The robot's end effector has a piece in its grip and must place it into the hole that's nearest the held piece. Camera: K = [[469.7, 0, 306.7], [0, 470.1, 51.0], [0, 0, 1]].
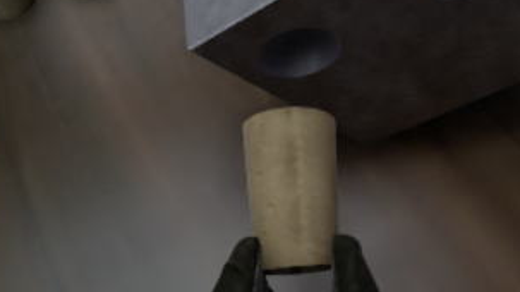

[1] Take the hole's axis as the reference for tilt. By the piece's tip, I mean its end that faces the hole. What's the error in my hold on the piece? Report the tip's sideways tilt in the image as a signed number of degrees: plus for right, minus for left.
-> 7.1°
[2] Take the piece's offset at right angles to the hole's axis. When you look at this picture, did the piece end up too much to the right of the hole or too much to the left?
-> left
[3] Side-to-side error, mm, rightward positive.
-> -6 mm
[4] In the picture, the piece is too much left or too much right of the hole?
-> Too much left
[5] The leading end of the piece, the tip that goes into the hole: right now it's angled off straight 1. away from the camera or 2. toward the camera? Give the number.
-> 2
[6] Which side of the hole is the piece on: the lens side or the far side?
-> the lens side
